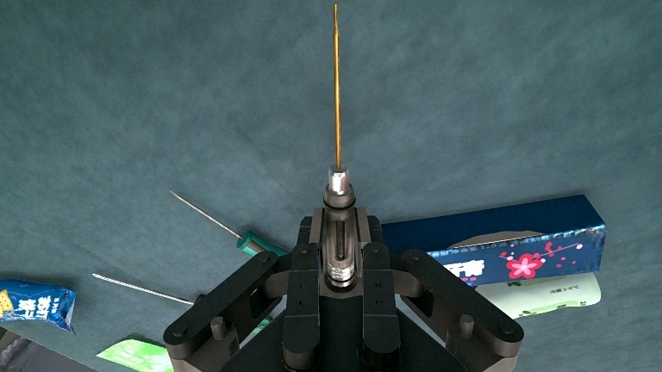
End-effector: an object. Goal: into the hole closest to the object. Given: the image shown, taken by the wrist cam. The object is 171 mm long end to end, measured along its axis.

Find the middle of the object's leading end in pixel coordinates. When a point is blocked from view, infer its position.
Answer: (341, 277)
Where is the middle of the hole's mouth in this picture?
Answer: (341, 278)
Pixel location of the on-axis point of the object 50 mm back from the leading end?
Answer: (340, 223)
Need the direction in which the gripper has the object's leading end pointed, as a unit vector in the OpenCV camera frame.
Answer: [0.03, 0.80, 0.60]
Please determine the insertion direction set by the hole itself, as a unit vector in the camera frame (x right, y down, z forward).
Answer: [0.03, 0.76, 0.65]
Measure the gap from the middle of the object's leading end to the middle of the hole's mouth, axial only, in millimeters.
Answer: 1 mm
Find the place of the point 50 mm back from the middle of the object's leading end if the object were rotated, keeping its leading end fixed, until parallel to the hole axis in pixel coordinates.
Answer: (339, 227)
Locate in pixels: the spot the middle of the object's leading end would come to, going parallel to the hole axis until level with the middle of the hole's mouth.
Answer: (341, 278)
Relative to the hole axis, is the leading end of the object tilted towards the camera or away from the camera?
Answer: Towards
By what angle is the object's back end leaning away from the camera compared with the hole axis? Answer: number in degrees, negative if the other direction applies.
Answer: +3
